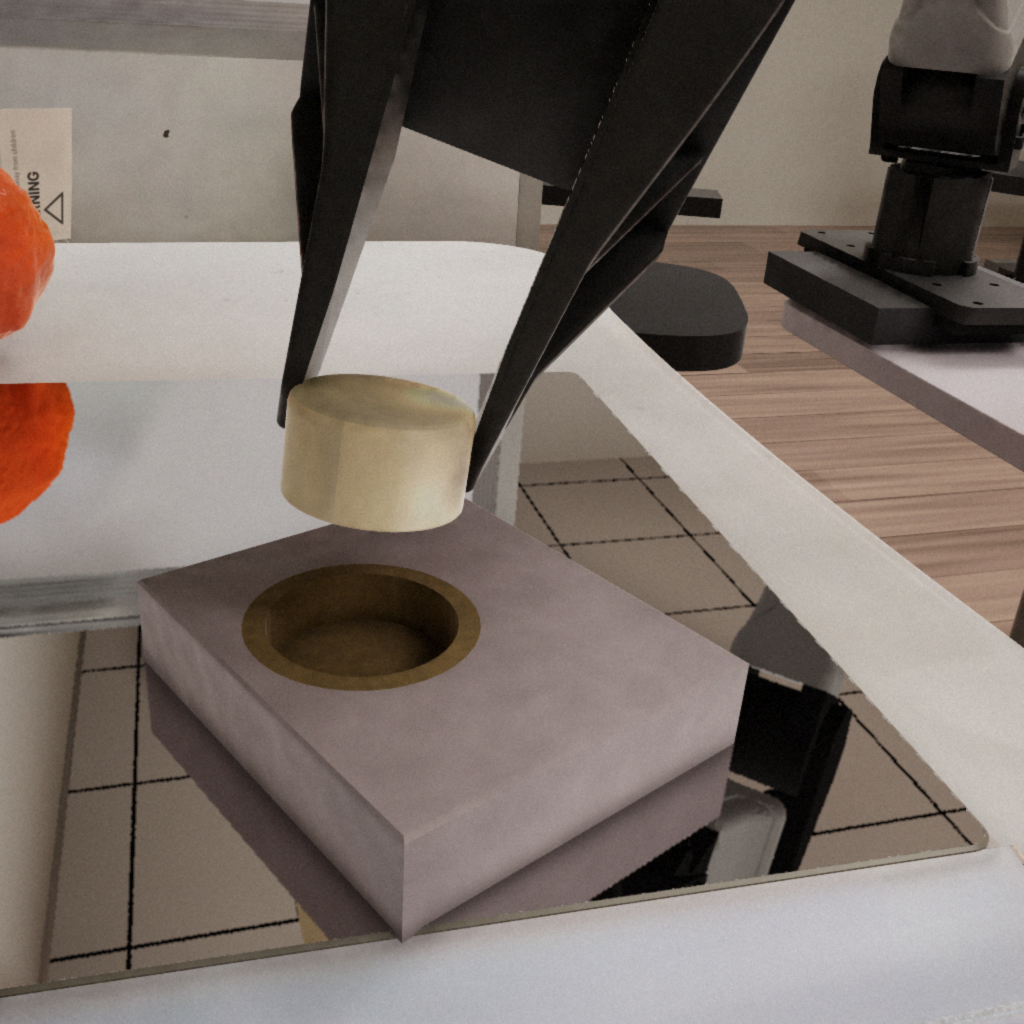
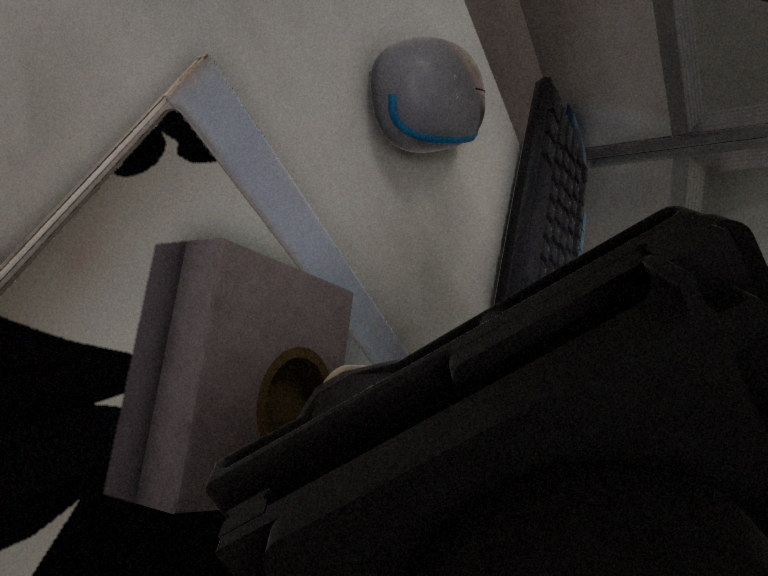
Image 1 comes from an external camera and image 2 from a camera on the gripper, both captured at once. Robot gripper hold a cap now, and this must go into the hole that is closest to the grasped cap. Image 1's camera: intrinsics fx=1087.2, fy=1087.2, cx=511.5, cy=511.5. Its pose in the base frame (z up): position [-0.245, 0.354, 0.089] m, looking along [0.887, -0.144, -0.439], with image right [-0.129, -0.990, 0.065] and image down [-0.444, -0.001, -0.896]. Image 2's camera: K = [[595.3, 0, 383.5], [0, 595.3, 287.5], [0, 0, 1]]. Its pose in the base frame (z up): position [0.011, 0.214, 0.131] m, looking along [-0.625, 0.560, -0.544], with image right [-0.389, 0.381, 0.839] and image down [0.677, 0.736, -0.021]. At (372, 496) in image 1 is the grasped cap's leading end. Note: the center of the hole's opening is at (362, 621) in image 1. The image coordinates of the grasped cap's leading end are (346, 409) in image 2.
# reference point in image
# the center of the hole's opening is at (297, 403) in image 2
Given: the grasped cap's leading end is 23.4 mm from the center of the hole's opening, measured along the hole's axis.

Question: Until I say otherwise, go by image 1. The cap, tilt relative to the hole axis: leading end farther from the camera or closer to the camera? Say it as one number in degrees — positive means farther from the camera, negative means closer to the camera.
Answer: -4.4
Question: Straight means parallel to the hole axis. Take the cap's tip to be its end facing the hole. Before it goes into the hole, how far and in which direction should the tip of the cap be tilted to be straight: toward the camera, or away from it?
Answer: 4.4° away from the camera
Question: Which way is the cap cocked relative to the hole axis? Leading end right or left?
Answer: Left
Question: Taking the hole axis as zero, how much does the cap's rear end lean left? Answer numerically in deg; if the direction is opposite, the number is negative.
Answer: -5.8
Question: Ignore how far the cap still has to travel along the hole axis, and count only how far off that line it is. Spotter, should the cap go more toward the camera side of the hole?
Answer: Yes
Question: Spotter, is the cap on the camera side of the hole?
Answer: No
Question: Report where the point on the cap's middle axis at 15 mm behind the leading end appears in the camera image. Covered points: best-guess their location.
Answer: (382, 409)
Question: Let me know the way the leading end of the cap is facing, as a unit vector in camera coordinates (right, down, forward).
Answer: [-0.16, 0.92, 0.35]
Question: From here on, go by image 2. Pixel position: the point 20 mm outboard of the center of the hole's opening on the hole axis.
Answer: (341, 408)
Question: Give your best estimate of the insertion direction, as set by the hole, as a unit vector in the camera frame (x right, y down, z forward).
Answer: [-0.84, 0.02, 0.54]
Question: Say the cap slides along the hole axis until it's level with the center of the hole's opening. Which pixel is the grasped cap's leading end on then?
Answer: (294, 403)
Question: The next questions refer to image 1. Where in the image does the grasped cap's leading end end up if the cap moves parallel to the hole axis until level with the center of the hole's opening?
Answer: (371, 617)
